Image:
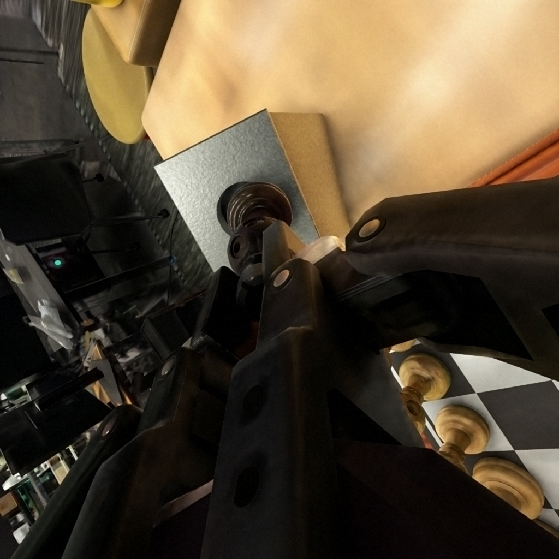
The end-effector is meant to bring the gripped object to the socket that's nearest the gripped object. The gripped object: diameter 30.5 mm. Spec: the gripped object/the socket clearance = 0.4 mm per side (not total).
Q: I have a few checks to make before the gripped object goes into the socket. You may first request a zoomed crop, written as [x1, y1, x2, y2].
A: [190, 130, 330, 270]
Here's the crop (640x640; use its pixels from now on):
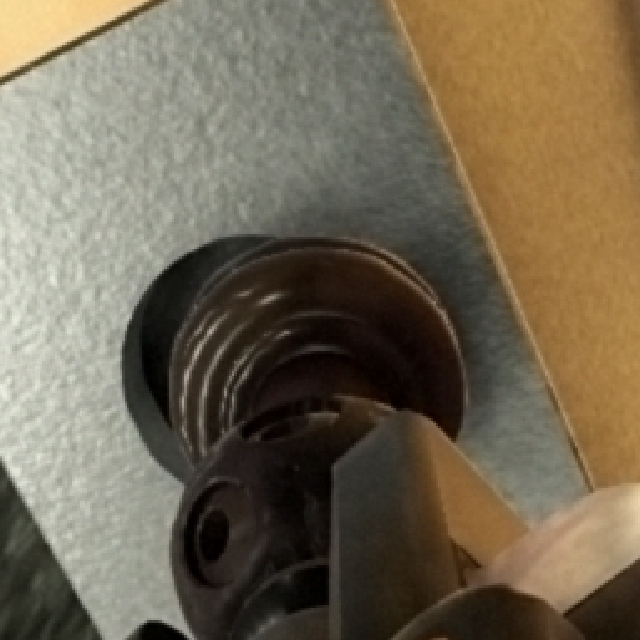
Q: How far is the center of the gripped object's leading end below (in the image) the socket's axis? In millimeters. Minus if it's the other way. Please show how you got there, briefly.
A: Leading end at [315, 372], socket at [260, 378]
Gap along the axis ≈ 6.9 mm
Pushed straight in, it lands at [319, 358]
Its miss has a component of 19.3 px up in the image
Scale that way ≈ 8.94 px/mm
Offset = 19.3 / 8.94 = 2.2 mm
Answer: -2.2
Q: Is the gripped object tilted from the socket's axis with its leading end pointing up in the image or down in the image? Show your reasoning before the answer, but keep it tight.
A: Leading end at [315, 372]
30 mm back along its center line: [324, 481]
If it were straight, that would be at [296, 444]
The difference has a component of 38.0 px down in the image
At about 10.88 px/mm, that's 38.0 / 10.88 = 3.5 mm
Its tail end leans asin(3.5 / 30) = 7° that way, so its leading end points up in the image
Answer: Up
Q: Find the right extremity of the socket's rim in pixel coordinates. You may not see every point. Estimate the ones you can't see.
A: [401, 378]
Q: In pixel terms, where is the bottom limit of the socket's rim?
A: [266, 513]
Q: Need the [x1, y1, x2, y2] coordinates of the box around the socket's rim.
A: [120, 235, 399, 510]
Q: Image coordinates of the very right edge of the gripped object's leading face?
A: [456, 368]
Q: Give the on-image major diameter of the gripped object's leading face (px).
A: 284 px
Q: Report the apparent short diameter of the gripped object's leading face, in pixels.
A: 269 px
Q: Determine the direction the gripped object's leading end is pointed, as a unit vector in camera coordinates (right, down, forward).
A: [-0.08, -0.51, 0.86]
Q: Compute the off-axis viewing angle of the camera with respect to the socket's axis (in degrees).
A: 14°
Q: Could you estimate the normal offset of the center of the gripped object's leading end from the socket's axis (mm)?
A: 7.0 mm
